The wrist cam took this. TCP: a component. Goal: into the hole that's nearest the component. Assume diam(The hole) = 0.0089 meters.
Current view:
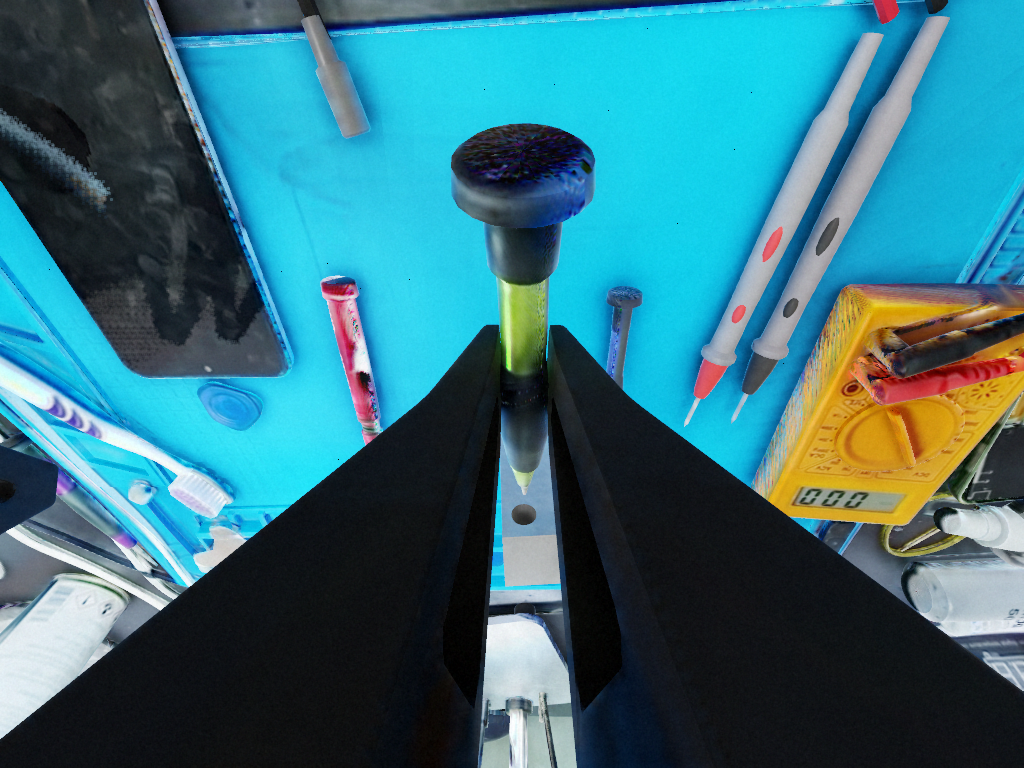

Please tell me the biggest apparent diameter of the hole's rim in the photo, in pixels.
25
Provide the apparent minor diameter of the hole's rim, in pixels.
21
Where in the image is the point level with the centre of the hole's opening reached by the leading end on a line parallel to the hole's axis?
[524, 515]
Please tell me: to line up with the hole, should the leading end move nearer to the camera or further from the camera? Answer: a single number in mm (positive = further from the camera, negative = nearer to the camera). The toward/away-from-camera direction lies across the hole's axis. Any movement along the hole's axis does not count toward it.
0.4
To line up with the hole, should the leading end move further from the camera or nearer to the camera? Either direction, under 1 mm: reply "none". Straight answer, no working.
none
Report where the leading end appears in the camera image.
[524, 493]
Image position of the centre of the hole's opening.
[523, 514]
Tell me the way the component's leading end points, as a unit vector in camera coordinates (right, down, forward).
[0.03, 0.58, 0.81]
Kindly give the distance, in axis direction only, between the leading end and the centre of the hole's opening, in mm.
11.5
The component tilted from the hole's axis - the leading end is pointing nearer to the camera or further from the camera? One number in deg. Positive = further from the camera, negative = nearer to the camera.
19.6
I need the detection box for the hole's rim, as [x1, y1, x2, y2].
[511, 504, 536, 525]
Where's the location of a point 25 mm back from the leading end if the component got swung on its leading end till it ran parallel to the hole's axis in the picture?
[524, 437]
